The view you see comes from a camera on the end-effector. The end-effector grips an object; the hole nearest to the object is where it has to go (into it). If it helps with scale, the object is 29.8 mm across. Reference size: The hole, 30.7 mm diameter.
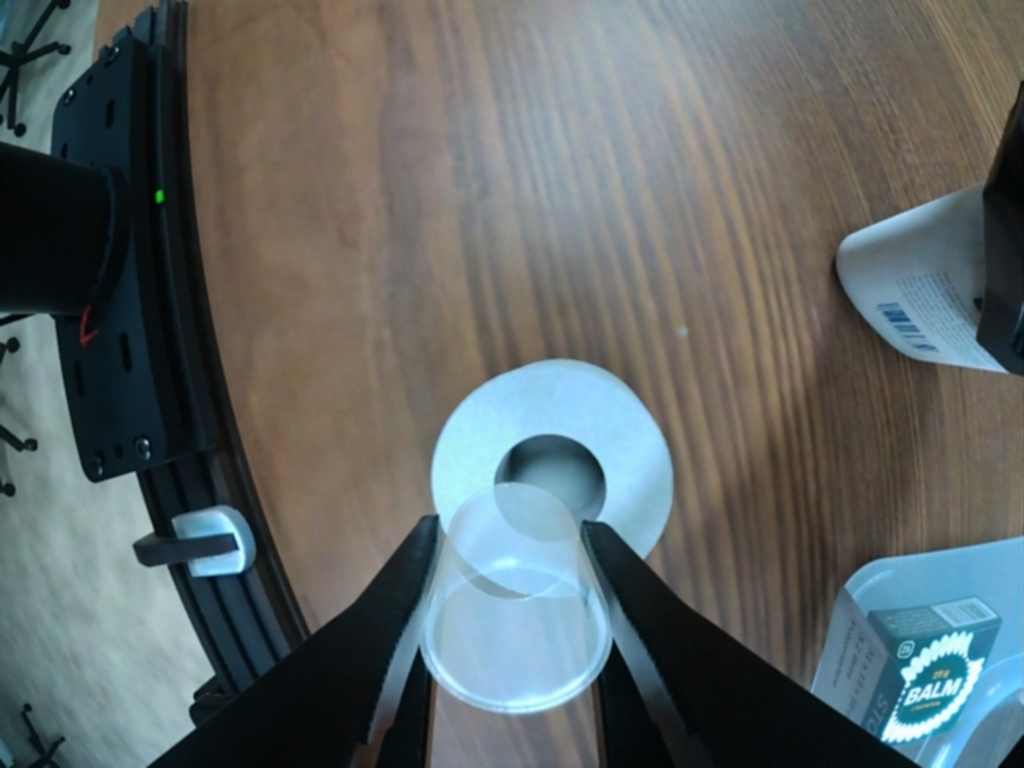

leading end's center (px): x=512, y=544
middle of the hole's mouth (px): x=549, y=489
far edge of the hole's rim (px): x=531, y=538
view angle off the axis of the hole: 17°
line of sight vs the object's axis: 22°
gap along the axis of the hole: 26 mm
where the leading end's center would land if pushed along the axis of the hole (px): x=527, y=509
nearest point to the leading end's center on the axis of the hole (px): x=539, y=522
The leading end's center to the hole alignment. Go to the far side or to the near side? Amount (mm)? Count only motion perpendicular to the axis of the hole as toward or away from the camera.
7 mm to the near side
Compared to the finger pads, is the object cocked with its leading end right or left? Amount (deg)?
0°
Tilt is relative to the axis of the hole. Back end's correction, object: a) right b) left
b
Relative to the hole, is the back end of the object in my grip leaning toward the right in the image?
Yes
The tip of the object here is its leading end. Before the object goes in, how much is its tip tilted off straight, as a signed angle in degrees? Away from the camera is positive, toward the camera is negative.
+4°
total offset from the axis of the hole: 8 mm
